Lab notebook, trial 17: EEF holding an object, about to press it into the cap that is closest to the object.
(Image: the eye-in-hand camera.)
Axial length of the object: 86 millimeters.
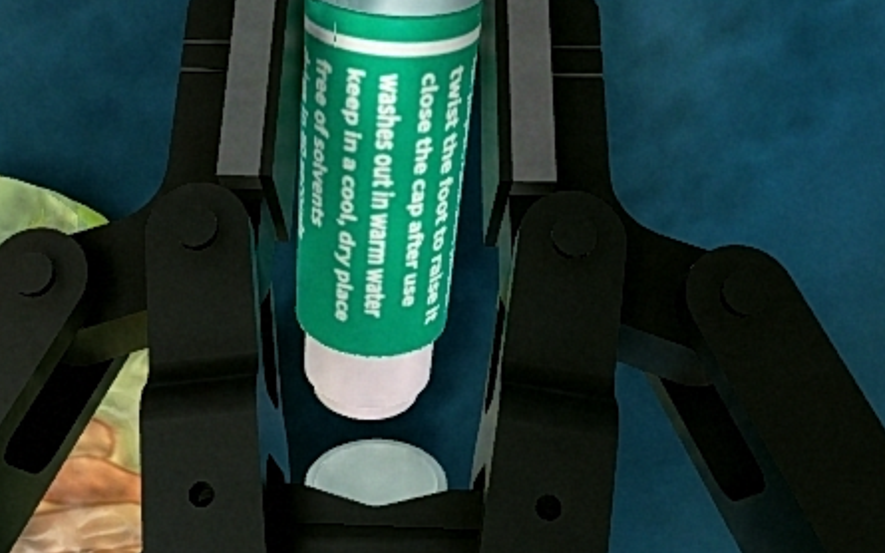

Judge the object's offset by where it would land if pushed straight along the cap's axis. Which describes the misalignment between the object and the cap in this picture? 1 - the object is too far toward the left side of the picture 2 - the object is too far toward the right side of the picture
1
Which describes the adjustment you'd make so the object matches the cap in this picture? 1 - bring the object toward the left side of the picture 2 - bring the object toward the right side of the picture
2
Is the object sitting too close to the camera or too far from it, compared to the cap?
Too far
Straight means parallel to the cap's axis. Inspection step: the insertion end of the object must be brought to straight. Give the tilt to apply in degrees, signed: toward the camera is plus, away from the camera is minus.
6°
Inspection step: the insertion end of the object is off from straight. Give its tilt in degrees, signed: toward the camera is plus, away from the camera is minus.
-6°
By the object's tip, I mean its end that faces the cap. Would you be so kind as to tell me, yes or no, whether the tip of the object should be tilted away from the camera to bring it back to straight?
No
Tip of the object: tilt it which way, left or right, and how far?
4° to the right
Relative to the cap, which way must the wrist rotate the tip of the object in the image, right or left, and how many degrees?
Right, 4 degrees
